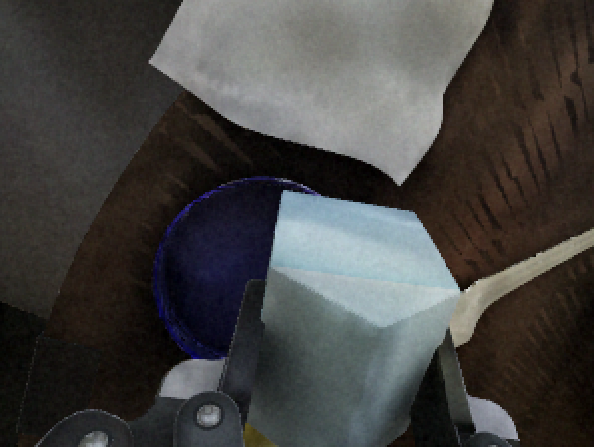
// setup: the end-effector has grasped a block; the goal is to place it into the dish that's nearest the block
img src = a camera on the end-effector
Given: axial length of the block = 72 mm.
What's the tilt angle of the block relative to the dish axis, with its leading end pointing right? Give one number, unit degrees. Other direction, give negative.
2
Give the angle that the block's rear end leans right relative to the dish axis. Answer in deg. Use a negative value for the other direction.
-2
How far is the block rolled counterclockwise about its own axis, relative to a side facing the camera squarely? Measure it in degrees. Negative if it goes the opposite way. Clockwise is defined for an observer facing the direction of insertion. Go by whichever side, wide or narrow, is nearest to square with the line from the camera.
-20
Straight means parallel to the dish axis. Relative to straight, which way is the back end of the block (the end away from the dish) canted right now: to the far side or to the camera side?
Far side
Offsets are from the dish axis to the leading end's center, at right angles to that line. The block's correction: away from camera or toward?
Away from the camera.
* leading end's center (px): (335, 261)
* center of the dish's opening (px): (261, 283)
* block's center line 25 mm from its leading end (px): (341, 299)
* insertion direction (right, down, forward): [-0.13, -0.21, 0.97]
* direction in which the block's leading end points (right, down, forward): [-0.10, -0.43, 0.90]
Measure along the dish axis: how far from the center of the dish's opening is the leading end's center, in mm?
Can't tell exactly from this far: roughly 14 to 35 mm. A closer look would settle it.
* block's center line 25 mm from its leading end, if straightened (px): (343, 283)
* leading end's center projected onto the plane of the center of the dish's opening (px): (327, 242)
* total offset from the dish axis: 34.1 mm
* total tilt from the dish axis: 13°
